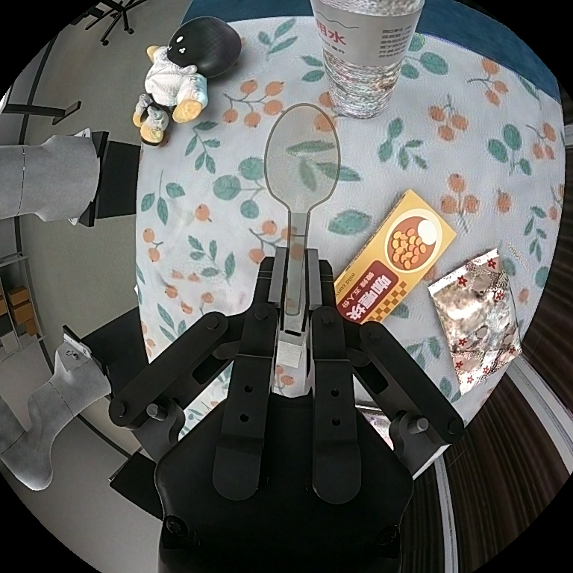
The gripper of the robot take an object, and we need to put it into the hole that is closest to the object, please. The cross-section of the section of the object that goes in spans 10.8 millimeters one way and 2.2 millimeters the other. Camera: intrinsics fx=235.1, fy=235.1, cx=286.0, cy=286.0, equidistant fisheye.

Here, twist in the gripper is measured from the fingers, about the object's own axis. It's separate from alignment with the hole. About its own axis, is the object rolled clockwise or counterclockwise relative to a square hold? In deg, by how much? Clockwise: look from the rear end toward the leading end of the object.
0°
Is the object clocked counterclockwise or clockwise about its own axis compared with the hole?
counterclockwise
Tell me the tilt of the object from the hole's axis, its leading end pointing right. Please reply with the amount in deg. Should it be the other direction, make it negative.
0
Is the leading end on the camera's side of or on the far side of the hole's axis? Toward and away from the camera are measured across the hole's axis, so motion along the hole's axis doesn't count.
camera's side
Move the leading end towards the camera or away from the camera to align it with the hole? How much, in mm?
1.9 mm away
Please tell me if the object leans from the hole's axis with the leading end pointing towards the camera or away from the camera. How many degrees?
1° away
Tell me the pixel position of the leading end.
(291, 315)
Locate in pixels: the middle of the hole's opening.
(292, 333)
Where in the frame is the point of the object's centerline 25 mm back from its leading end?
(293, 294)
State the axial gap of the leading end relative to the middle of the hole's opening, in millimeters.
29.3
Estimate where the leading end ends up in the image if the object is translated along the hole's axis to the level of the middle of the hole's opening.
(290, 334)
